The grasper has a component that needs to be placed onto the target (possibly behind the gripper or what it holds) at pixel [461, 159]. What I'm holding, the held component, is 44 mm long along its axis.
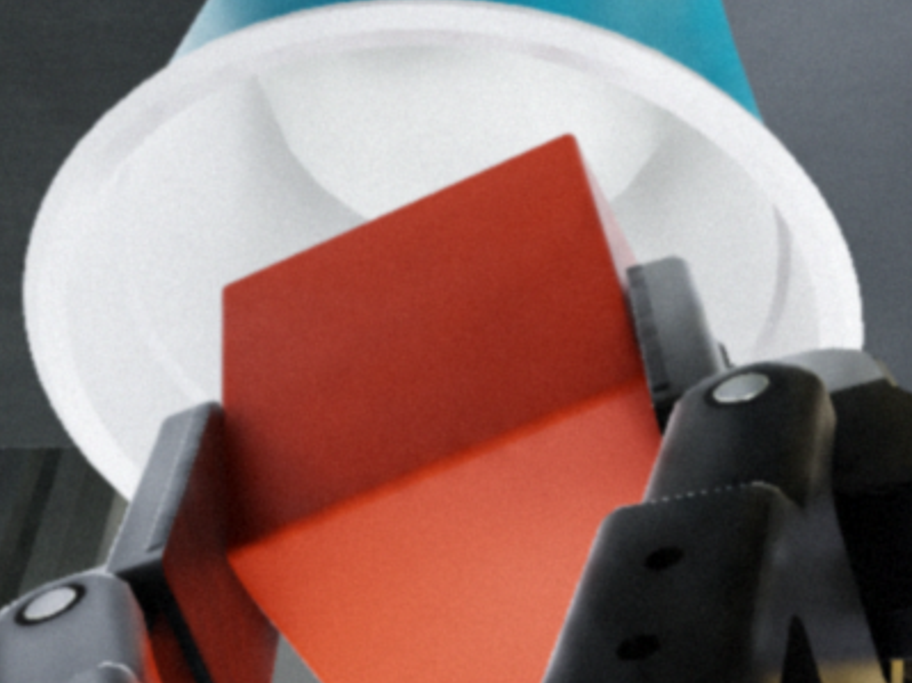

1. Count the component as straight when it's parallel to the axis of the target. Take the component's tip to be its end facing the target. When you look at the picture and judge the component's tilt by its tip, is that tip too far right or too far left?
The tip is too far left.
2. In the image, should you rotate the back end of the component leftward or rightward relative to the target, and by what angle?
Leftward, 9°
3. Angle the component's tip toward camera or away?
toward
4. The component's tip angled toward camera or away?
away
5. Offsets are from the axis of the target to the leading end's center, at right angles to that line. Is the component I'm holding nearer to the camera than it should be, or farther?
It's nearer than it should be.
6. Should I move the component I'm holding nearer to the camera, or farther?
I should move it farther.
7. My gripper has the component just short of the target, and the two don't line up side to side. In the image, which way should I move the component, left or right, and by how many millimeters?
Left, 3 mm
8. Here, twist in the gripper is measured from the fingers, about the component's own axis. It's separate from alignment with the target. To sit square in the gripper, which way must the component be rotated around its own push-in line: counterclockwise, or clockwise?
It must be rotated clockwise, by 7 degrees.
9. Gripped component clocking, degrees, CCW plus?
+7°
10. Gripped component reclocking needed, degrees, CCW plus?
-7°
